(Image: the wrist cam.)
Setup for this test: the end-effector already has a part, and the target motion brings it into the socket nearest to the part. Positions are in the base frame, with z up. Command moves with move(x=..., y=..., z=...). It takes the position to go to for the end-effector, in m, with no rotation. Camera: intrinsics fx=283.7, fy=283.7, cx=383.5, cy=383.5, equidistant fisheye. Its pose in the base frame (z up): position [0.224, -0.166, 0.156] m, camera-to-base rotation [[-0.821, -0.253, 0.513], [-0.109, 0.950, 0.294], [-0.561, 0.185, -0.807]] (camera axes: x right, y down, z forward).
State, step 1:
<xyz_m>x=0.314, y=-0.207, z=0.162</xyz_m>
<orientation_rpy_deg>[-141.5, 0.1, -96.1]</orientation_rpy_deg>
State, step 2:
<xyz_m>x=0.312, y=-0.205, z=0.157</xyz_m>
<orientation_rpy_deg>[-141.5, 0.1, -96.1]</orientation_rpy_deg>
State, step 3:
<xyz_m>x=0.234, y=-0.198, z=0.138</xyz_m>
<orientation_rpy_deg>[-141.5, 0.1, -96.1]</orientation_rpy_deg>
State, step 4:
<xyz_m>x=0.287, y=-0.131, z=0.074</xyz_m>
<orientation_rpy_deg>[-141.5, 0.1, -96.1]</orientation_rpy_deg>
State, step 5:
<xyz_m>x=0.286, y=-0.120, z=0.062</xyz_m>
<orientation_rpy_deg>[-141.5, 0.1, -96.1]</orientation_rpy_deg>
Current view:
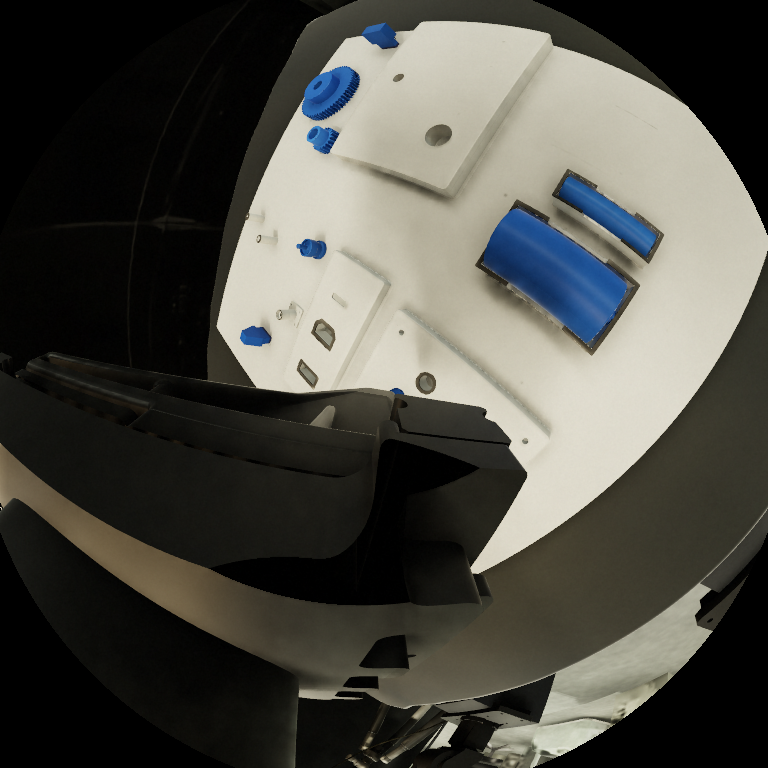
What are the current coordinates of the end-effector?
x=0.286, y=-0.120, z=0.062

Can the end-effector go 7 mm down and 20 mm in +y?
move(x=0.286, y=-0.100, z=0.055)

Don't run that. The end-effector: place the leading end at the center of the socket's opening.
move(x=0.284, y=-0.122, z=0.036)
